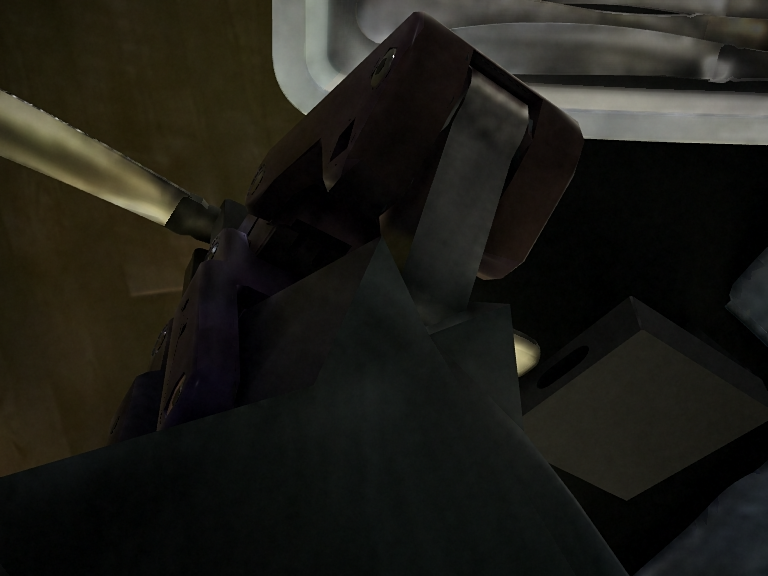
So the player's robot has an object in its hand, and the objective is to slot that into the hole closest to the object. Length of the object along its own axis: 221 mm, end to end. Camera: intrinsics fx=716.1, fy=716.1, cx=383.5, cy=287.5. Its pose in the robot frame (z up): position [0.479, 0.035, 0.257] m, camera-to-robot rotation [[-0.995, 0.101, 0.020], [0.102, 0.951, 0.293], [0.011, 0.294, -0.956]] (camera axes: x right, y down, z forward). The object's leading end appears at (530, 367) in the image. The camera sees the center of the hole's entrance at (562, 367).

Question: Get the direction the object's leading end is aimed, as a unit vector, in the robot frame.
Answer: [-0.76, 0.57, -0.32]
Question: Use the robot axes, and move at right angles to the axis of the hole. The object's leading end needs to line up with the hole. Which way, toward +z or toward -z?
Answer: +z
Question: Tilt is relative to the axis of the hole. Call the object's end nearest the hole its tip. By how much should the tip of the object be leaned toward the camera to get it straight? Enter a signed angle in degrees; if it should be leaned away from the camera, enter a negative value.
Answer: 6°
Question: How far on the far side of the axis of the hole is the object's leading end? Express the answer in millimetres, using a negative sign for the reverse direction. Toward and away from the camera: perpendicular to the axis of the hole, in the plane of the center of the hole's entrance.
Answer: 10.0
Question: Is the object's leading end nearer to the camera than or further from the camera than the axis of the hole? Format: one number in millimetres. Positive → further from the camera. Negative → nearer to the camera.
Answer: 10.0
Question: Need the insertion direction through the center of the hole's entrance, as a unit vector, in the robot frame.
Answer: [-0.76, 0.62, -0.22]
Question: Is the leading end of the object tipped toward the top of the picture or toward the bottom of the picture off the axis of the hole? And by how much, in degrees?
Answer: up, 3°
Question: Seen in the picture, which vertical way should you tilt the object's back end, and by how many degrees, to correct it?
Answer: Up, 3°
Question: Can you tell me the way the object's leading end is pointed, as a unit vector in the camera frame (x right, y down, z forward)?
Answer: [0.81, 0.37, 0.46]
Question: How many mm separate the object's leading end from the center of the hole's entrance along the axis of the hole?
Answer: 2.8 mm
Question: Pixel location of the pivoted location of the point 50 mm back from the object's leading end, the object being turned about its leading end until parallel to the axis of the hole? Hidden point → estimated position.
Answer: (402, 297)
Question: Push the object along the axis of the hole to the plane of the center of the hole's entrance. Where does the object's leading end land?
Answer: (537, 371)
